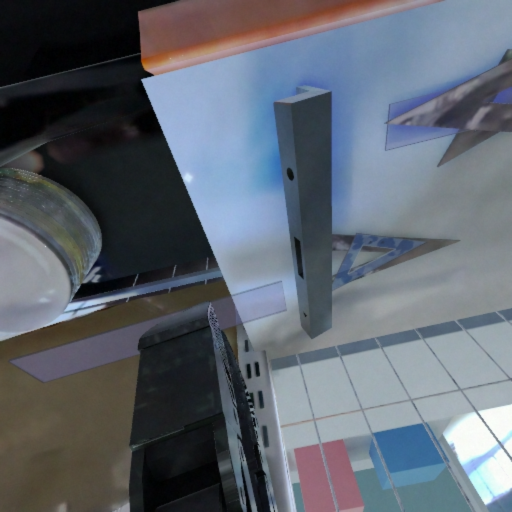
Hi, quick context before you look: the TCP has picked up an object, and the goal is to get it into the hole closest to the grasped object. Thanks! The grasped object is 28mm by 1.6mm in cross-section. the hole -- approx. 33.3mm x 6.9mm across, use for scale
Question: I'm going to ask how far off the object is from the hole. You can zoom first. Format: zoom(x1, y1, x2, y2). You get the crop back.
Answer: zoom(180, 210, 370, 400)
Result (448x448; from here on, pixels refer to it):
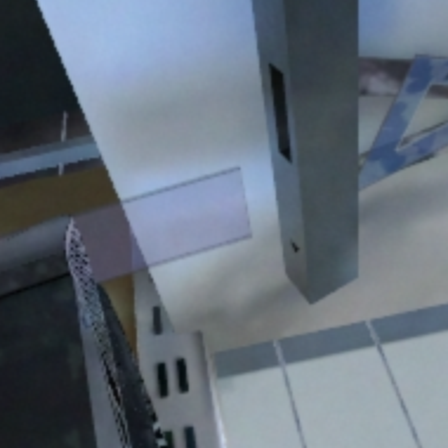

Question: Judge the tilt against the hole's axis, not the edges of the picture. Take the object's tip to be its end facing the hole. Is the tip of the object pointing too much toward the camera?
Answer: Yes

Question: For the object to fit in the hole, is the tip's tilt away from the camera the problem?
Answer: No

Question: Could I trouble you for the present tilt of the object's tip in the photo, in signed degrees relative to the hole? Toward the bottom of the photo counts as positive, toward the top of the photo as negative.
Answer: +10°

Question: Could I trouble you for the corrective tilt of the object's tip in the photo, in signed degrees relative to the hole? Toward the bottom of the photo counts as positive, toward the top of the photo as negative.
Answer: -10°

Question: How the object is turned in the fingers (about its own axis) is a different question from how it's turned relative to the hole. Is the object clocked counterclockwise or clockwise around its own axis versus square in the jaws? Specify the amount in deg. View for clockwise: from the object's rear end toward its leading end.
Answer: 2 degrees clockwise

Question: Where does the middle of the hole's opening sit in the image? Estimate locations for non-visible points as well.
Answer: (280, 115)

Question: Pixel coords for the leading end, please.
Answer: (245, 203)

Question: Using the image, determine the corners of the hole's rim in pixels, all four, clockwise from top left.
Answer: (268, 61), (283, 73), (292, 165), (278, 152)

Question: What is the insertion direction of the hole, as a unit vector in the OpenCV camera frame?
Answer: [0.88, -0.40, 0.24]

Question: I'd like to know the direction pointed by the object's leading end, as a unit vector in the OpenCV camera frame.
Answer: [0.96, -0.27, 0.05]

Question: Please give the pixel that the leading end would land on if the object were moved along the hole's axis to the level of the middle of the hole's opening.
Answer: (312, 169)
